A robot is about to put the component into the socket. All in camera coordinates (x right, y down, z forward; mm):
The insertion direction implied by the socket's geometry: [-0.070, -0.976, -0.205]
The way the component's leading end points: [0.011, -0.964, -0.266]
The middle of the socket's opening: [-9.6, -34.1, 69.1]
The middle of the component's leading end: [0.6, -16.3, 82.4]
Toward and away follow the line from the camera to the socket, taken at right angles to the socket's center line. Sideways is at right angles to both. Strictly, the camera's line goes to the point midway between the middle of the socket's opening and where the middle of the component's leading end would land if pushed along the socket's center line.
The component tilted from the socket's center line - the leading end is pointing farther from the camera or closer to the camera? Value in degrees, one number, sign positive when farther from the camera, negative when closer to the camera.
-4
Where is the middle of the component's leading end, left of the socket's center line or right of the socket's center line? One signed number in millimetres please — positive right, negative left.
9.2
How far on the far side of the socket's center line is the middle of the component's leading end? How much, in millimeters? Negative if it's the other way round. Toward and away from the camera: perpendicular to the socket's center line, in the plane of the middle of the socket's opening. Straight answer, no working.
8.9
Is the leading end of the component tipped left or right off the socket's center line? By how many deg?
4 degrees right
